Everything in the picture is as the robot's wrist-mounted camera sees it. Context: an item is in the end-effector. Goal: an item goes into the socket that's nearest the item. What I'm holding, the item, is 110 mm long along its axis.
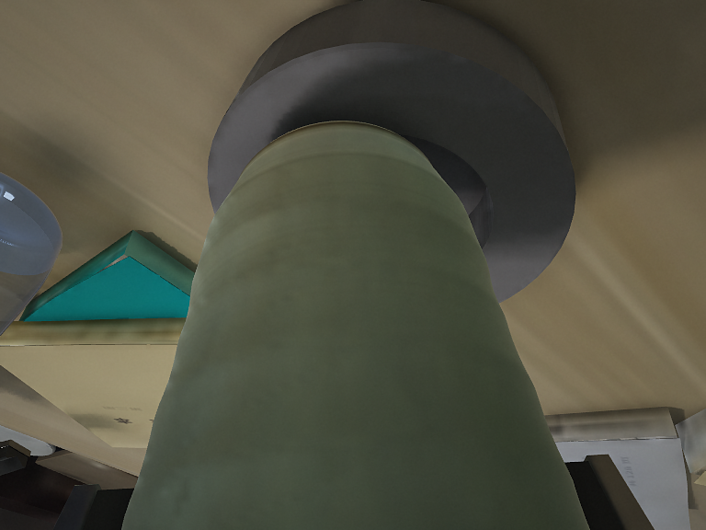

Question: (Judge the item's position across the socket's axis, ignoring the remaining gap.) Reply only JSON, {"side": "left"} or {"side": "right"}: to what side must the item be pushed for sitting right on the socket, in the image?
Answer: {"side": "right"}
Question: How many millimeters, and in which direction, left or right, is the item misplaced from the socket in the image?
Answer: 16.1 mm, left
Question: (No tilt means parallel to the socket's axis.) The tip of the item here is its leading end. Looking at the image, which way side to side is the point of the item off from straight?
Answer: Left
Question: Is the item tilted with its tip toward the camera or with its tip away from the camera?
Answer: It's tilted 2° with its tip away from the camera.
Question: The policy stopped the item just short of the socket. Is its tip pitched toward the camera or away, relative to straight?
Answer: Its tip is pitched away from the camera.
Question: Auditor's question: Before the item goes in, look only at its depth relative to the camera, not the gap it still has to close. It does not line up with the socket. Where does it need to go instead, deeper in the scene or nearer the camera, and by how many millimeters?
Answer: Deeper in the scene, 14.4 mm
